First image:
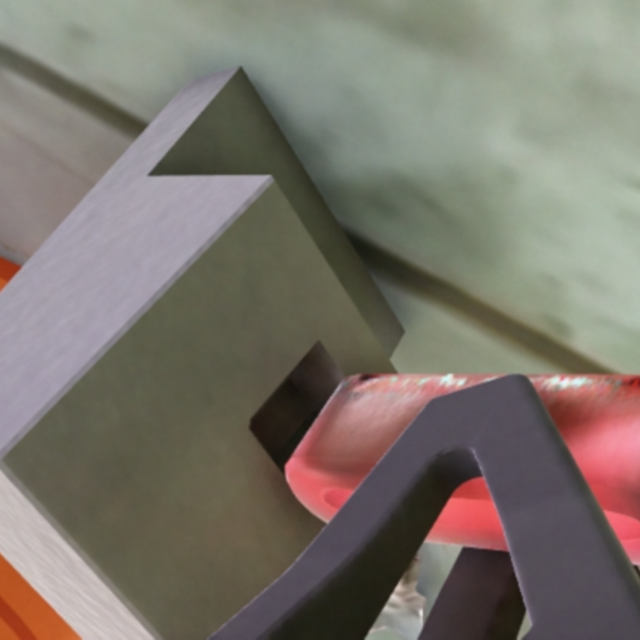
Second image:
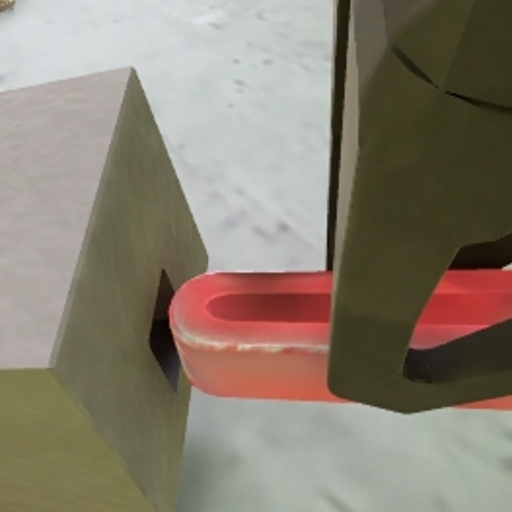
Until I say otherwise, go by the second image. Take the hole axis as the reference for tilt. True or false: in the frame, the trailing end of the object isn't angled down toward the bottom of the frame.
False
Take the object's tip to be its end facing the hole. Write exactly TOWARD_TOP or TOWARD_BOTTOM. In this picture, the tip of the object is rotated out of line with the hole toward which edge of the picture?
TOWARD_TOP
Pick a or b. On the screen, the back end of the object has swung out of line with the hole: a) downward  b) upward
a
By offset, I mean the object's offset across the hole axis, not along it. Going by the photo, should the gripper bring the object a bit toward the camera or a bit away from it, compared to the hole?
A bit away from the camera, 4.3 mm.
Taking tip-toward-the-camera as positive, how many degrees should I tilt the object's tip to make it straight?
-6 degrees
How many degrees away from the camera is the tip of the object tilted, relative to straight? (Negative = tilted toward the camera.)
-6°
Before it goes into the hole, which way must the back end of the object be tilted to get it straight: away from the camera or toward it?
The back end must be tilted 6° toward the camera.
